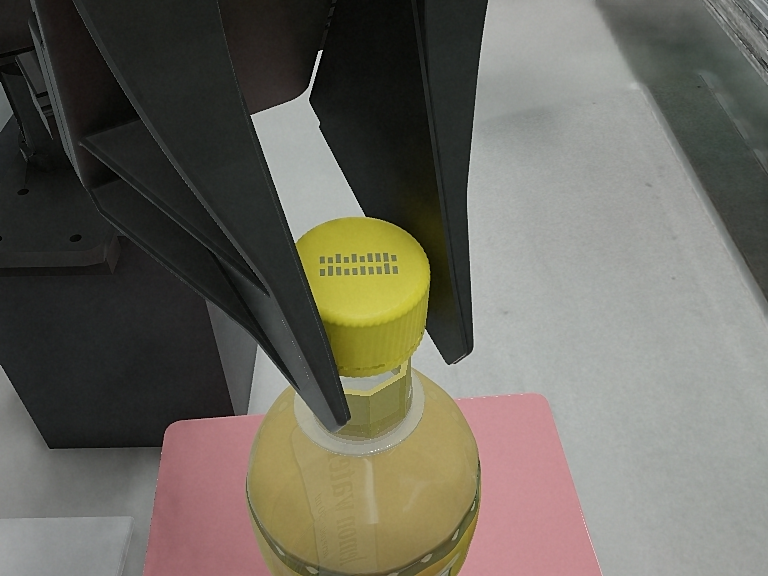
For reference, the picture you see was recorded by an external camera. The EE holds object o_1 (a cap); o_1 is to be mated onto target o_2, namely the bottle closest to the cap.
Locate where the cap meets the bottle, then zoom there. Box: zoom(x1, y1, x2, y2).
zoom(270, 230, 480, 440)
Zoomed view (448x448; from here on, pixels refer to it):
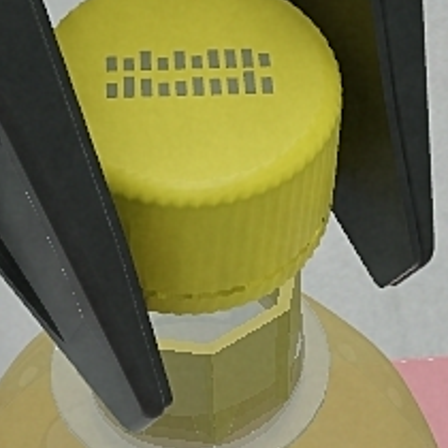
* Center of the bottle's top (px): x=184, y=261
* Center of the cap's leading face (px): x=185, y=193
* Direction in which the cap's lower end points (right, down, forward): [-0.03, 0.64, 0.76]
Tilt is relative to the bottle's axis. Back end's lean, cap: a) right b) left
a
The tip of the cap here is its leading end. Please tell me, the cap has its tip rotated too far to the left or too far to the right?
Too far to the left.
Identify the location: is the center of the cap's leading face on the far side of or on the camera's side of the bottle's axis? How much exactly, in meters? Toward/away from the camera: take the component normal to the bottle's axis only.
Far side, 0.0041 m
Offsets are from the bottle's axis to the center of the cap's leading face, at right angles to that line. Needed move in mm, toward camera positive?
4.1 mm
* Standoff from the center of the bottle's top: 0.0065 m
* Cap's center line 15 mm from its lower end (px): x=186, y=103
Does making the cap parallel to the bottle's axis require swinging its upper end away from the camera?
Yes
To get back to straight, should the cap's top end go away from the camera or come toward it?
Away
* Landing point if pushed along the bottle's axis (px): x=187, y=233
